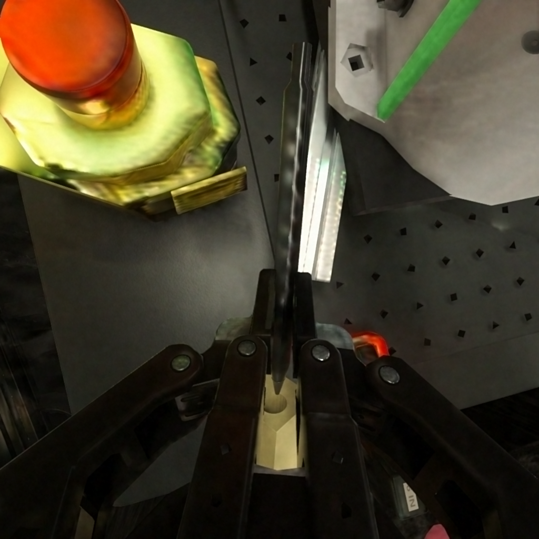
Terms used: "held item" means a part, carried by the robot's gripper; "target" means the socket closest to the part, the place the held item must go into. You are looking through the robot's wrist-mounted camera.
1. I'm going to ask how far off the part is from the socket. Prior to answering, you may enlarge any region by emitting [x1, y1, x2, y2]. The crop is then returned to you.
[240, 330, 370, 460]
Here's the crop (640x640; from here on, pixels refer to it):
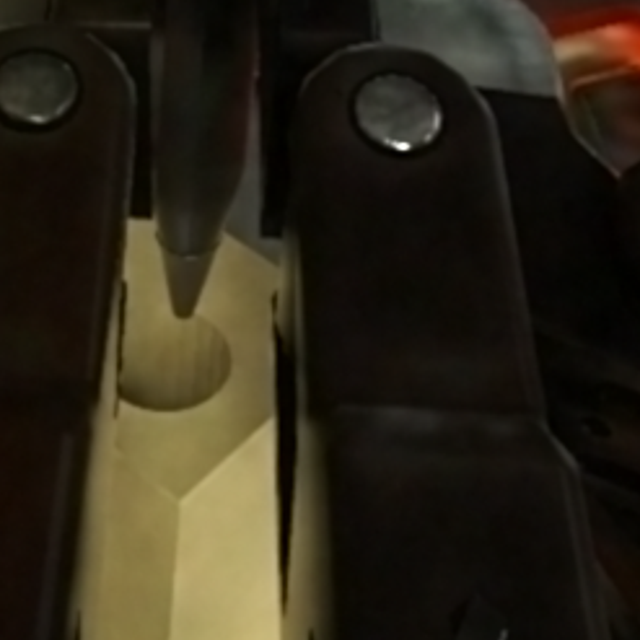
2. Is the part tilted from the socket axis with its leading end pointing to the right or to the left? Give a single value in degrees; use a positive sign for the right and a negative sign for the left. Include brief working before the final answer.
Leading end at (183, 311)
30 mm back along its center line: (201, 63)
If it were straight, that would be at (202, 61)
The difference has a component of 0.9 px to the left
At about 10.76 px/mm, that's 0.9 / 10.76 = 0.1 mm
Its tail end leans asin(0.1 / 30) = 0° that way
=> 0
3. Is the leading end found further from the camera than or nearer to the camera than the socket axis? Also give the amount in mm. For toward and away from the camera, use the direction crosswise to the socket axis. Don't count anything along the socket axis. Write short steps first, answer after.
Leading end at (183, 311), socket at (161, 355)
Gap along the axis ≈ 2.9 mm
Pushed straight in, it lands at (181, 334)
Its miss has a component of 23.5 px further from the camera
Scale that way ≈ 7.59 px/mm
Offset = 23.5 / 7.59 = 3.1 mm
=> 3.1 mm further
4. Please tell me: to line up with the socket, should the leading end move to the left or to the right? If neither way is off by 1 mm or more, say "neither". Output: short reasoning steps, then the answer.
Leading end at (183, 311), socket at (161, 355)
Gap along the axis ≈ 2.9 mm
Pushed straight in, it lands at (181, 334)
Its miss has a component of 17.9 px to the right
Scale that way ≈ 9.99 px/mm
Offset = 17.9 / 9.99 = 1.8 mm
=> left
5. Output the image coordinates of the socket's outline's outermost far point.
(165, 304)
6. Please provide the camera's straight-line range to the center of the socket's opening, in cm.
16.7 cm
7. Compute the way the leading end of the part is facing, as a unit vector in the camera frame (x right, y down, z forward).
[-0.05, 0.92, 0.39]
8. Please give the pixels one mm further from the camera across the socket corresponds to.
7.7
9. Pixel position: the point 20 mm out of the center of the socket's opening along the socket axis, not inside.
(173, 194)
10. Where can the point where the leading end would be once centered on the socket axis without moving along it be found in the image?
(163, 333)
